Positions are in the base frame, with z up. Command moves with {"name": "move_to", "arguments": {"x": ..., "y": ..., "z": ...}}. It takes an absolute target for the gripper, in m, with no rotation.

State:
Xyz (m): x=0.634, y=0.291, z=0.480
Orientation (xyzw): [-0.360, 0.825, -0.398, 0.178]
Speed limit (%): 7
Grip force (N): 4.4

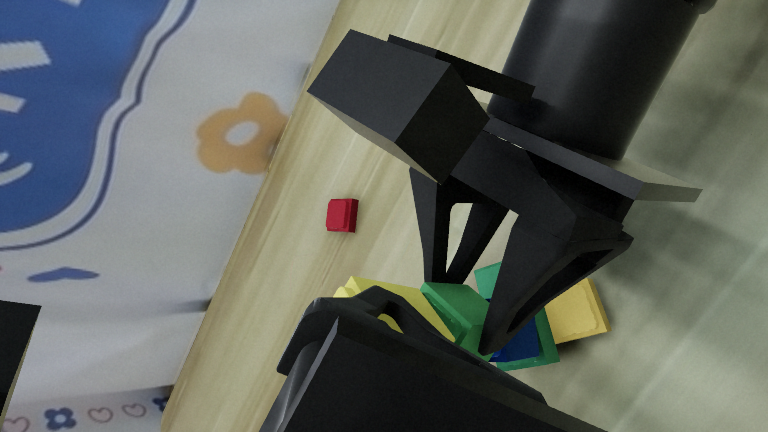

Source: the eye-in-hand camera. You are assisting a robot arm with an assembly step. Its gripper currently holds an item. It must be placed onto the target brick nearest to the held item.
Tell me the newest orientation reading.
[-0.360, 0.825, -0.398, 0.178]

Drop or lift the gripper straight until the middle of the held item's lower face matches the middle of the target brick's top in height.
{"name": "move_to", "arguments": {"x": 0.634, "y": 0.291, "z": 0.476}}

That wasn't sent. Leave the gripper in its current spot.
{"name": "move_to", "arguments": {"x": 0.634, "y": 0.291, "z": 0.480}}
